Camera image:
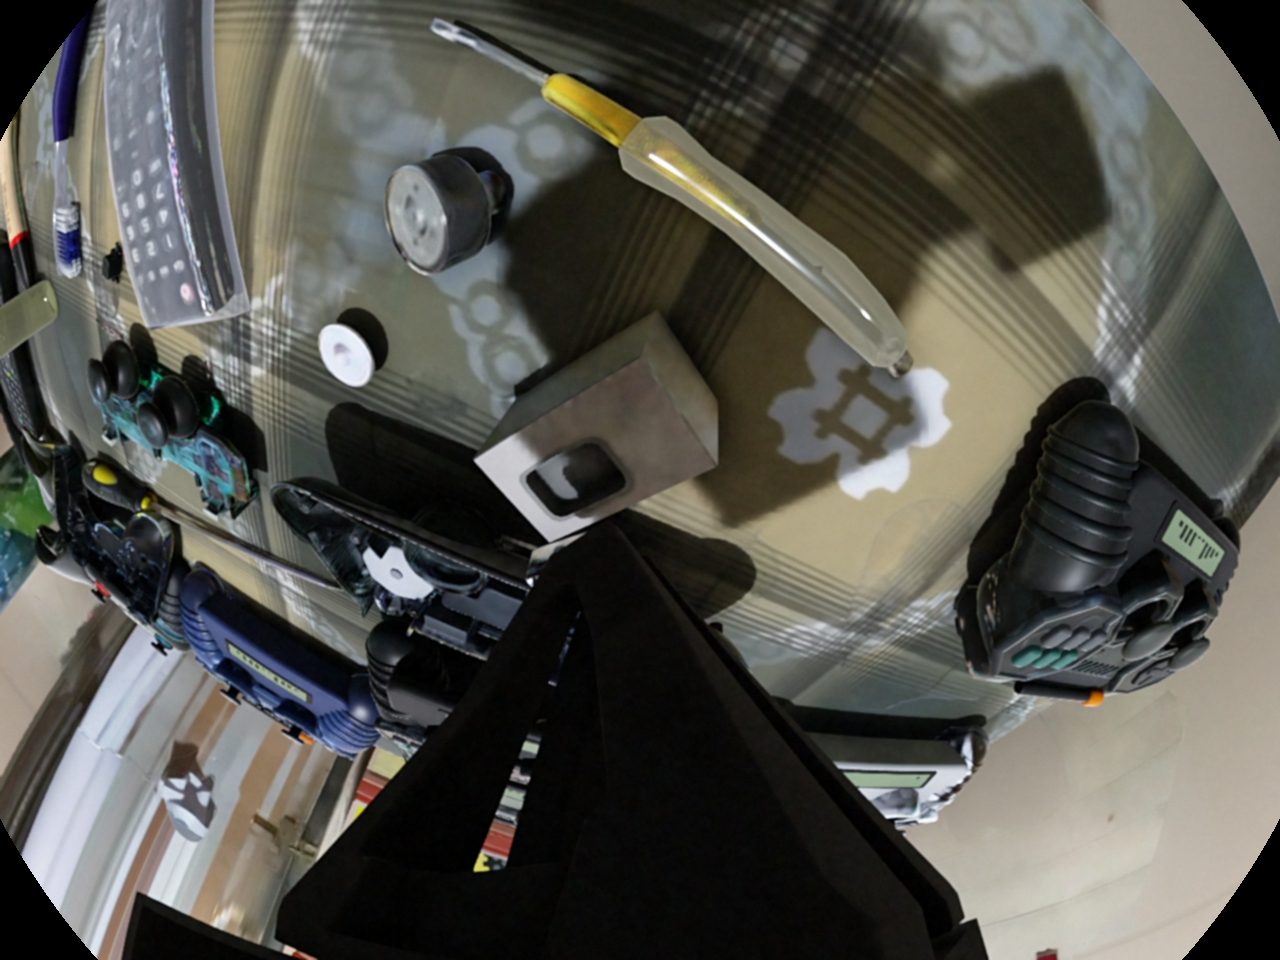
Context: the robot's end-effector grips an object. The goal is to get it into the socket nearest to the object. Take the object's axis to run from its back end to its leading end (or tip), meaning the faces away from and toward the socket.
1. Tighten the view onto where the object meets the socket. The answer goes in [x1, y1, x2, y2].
[490, 350, 780, 640]
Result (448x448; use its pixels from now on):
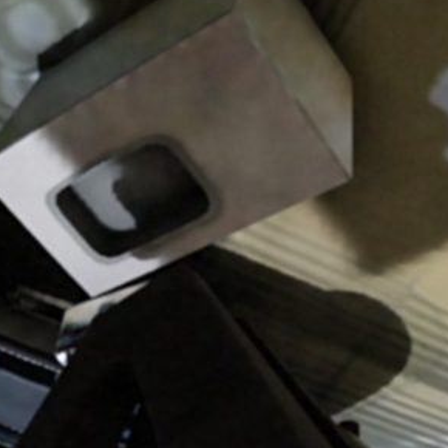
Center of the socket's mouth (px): (129, 202)
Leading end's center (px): (138, 317)
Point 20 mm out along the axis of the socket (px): (92, 295)
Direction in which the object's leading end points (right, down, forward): [0.19, -0.65, 0.74]
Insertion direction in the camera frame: [0.13, -0.58, 0.80]
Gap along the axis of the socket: 18.5 mm
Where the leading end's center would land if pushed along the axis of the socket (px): (165, 229)
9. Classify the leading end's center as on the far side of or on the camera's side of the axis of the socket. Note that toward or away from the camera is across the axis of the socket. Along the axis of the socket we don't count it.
Far side
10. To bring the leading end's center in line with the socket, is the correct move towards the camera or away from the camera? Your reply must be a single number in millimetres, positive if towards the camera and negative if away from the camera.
2.5
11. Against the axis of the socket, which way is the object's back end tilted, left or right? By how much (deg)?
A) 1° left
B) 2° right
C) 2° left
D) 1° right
C
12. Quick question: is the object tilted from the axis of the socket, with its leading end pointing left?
No
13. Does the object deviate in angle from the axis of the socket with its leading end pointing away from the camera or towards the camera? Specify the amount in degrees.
6° towards
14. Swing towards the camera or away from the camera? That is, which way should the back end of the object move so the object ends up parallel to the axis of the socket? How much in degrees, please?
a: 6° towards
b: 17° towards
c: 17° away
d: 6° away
a
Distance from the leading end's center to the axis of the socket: 6.9 mm
